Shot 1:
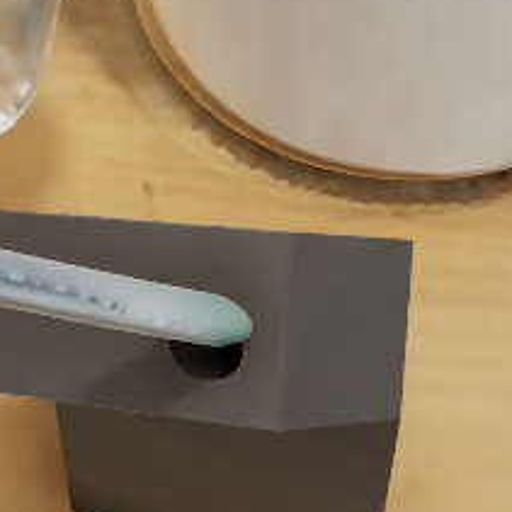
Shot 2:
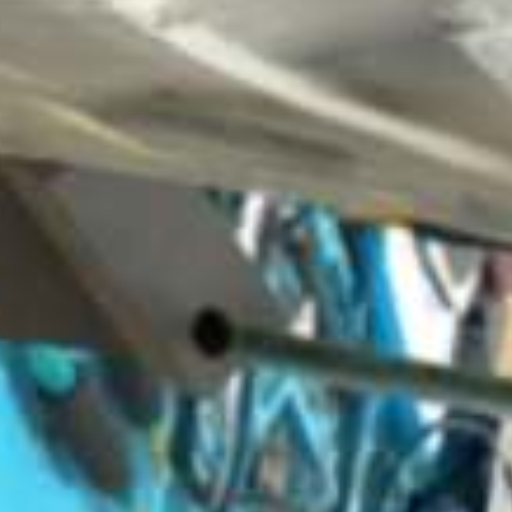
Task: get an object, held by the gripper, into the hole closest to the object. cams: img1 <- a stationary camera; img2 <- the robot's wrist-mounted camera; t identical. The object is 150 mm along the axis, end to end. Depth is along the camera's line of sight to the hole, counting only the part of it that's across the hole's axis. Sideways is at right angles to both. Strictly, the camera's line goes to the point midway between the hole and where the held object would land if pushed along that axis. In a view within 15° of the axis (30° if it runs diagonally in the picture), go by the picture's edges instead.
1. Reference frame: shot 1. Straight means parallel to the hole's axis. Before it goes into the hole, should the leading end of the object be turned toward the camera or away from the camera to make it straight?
away
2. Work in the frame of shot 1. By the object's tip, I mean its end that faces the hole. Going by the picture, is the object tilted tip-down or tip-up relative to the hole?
tip-down
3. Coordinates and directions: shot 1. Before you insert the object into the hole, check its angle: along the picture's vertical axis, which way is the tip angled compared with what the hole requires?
Down
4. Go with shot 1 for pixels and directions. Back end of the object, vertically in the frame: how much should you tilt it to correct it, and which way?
8°, down
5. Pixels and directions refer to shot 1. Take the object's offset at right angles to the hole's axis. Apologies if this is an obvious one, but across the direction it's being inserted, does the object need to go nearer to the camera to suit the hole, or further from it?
further
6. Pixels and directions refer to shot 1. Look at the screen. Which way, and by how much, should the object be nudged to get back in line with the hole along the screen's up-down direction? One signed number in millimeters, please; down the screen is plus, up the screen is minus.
+2 mm
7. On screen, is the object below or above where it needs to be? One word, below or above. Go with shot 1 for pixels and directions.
above
